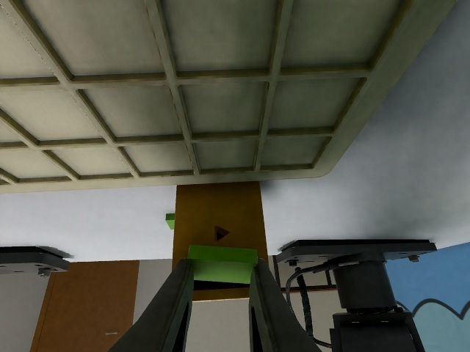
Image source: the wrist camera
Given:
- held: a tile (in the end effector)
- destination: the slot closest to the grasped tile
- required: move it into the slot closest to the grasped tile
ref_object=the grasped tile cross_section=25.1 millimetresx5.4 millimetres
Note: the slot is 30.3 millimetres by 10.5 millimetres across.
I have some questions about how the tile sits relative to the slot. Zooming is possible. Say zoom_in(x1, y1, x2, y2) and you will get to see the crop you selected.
zoom_in(150, 210, 290, 350)
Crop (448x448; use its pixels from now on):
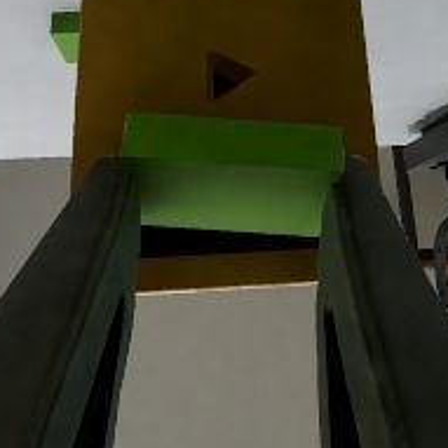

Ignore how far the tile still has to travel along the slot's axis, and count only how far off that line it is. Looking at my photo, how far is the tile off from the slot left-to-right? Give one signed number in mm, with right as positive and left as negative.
+0.6 mm

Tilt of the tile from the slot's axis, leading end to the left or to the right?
left

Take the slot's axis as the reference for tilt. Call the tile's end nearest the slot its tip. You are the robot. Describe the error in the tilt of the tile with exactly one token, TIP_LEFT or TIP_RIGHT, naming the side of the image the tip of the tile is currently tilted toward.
TIP_LEFT

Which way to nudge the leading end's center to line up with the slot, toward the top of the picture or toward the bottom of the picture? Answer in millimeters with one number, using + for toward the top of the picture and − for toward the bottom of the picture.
0.1

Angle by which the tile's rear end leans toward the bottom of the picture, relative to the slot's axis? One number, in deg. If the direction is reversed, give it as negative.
-12.0

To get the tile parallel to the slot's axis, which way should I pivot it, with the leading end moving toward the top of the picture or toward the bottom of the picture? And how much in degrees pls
12.0° up

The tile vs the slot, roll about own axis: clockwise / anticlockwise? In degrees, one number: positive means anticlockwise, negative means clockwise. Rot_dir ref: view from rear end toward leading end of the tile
-6.3

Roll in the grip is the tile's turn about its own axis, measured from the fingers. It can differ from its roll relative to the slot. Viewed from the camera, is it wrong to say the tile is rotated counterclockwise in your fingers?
Yes

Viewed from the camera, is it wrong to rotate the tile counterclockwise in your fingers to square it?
No

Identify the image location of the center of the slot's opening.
(227, 213)

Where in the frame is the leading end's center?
(230, 211)

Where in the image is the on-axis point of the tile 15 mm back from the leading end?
(231, 172)

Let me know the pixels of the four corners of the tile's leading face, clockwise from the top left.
(142, 185), (320, 197), (320, 237), (136, 225)

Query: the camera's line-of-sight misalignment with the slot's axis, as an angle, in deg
6.1

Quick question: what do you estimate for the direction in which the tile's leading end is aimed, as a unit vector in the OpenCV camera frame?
[-0.06, 0.63, 0.77]

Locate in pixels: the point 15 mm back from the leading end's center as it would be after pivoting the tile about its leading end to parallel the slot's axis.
(223, 198)

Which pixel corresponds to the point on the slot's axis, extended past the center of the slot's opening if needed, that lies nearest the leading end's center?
(225, 210)

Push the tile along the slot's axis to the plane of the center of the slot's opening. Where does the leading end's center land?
(231, 214)
